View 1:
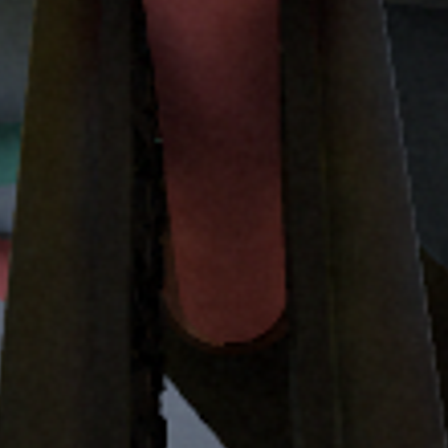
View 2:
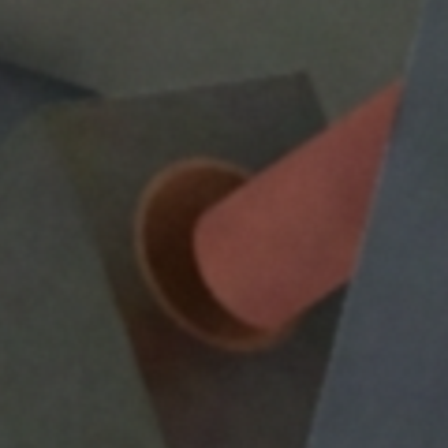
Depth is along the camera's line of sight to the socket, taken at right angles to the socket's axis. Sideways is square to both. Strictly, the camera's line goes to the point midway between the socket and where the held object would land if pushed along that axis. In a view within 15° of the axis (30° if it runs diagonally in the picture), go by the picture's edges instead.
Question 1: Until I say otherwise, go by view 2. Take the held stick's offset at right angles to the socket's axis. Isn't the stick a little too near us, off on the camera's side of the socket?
Yes
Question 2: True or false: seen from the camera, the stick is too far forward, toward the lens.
True
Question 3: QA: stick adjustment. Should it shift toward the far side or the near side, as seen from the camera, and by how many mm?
Far side, 2.0 mm
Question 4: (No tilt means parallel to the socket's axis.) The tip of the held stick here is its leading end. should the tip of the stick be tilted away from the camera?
yes
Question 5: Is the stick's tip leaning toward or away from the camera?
It's leaning toward the camera.
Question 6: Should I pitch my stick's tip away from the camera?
Yes.
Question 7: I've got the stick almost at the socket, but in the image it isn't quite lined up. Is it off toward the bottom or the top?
bottom
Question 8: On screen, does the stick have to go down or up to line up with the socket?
Up
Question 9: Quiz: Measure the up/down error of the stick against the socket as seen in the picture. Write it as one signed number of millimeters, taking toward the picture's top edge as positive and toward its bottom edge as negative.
-1.8 mm
